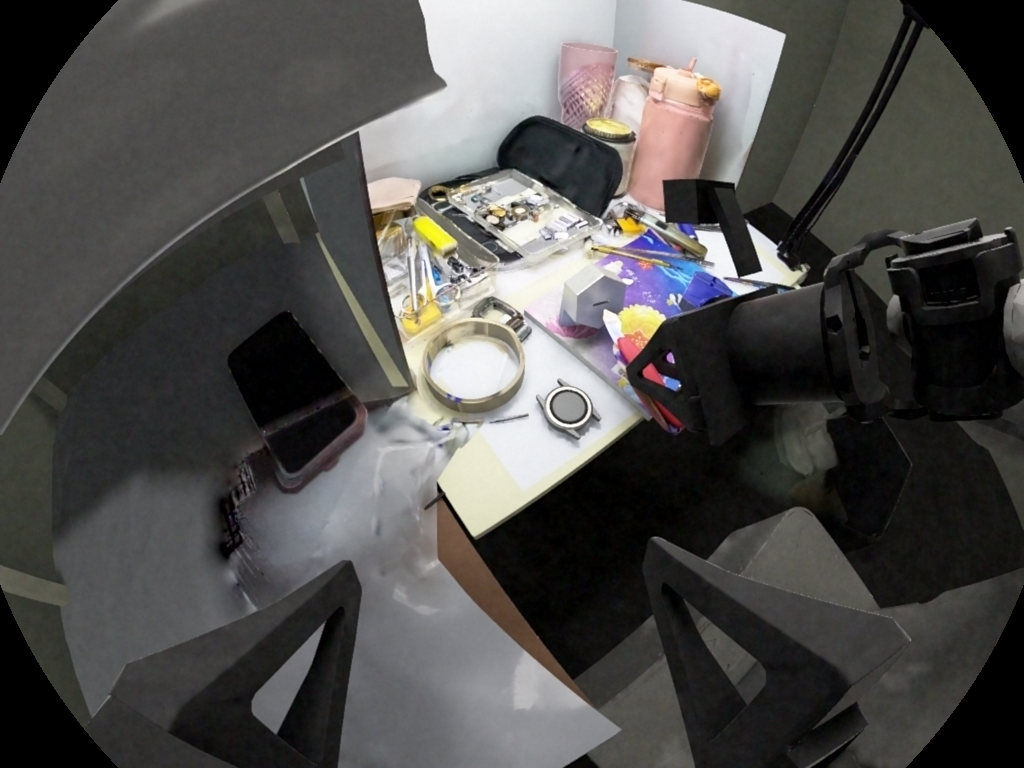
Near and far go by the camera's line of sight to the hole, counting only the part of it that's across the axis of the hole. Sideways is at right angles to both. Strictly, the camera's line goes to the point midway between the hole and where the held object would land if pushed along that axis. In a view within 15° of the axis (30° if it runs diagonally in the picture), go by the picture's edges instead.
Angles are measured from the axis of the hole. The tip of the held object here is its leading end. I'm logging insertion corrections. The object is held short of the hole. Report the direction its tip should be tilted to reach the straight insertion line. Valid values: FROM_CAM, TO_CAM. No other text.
FROM_CAM

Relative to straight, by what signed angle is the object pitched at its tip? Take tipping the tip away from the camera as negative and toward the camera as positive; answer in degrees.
+15.2°

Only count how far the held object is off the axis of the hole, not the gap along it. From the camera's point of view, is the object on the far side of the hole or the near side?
The far side

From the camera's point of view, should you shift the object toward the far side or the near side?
The near side
